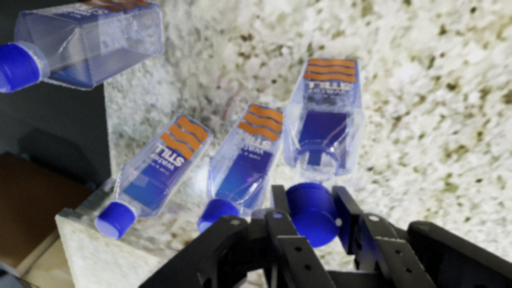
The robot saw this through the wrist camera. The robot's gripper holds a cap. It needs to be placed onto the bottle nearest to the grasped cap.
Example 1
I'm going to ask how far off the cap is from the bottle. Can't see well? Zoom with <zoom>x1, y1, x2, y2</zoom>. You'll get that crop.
<zoom>260, 150, 370, 260</zoom>
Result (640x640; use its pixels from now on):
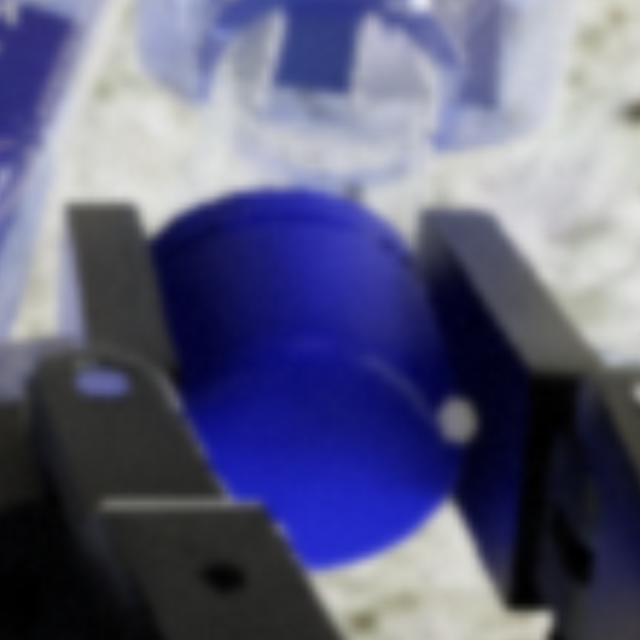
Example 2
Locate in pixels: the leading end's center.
(269, 306)
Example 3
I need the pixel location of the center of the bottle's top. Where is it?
(307, 201)
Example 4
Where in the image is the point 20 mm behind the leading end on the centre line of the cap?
(298, 456)
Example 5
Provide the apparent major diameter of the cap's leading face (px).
308 px
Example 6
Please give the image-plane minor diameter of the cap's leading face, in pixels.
227 px
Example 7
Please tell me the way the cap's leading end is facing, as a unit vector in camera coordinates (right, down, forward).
[0.02, -0.52, 0.86]
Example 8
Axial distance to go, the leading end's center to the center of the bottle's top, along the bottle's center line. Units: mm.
12.9 mm
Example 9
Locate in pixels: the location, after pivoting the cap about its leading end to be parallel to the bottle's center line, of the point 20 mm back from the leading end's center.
(241, 456)
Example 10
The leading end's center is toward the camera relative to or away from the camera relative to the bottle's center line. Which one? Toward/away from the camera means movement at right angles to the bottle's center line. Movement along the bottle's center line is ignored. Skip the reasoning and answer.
away
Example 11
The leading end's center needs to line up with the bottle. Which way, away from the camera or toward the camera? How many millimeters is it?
toward, 3.9 mm
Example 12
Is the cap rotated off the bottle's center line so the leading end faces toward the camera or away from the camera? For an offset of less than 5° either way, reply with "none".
none
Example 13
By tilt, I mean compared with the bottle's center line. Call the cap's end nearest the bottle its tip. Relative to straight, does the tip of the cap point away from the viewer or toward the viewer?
away
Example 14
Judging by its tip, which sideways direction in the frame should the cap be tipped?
Right
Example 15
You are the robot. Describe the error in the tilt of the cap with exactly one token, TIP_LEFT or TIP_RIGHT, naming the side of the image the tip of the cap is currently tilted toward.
TIP_LEFT
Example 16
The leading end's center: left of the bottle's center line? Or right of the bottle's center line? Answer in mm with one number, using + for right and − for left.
-2.0
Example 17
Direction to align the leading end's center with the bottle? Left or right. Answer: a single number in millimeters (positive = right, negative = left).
2.0
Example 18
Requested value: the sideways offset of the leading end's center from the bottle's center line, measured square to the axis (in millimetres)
4.4 mm
